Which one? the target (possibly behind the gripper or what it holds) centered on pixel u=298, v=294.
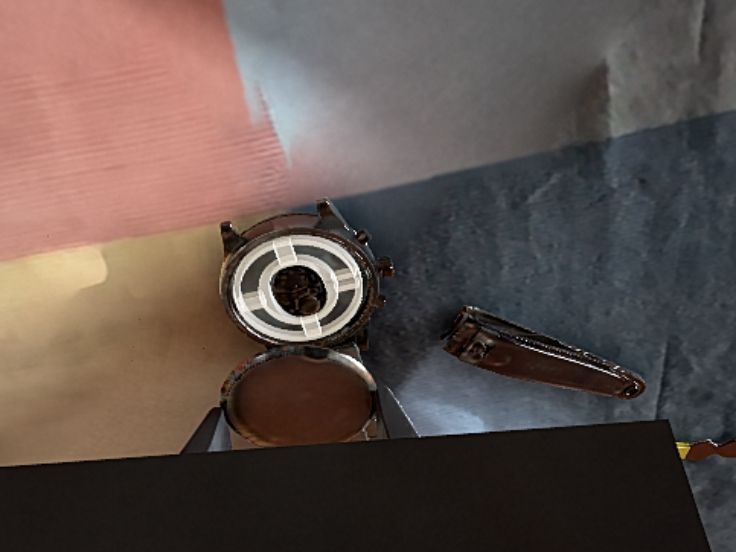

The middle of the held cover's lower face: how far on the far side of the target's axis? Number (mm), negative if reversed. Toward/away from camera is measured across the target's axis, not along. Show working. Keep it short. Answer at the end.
Leading end at [299, 399], target at [298, 294]
Gap along the axis ≈ 29.5 mm
Pushed straight on, it lands at [298, 322]
Its miss has a component of 28.3 px further from the camera
Scale that way ≈ 2.74 px/mm
Offset = 28.3 / 2.74 = 10.3 mm
Answer: 10.3
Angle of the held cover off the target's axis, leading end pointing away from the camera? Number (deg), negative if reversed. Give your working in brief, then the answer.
If it were straight, the held cover would be seen about 48° from end-on
It's seen about 48° from end-on
Its back end leans 48 - 48 = 0°
Answer: 0
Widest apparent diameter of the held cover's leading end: 157 px
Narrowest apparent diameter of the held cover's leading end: 105 px
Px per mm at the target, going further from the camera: 2.8
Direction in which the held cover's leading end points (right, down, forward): [-0.07, -0.61, 0.79]
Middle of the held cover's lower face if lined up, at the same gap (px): [300, 370]
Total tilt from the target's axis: 1 degree
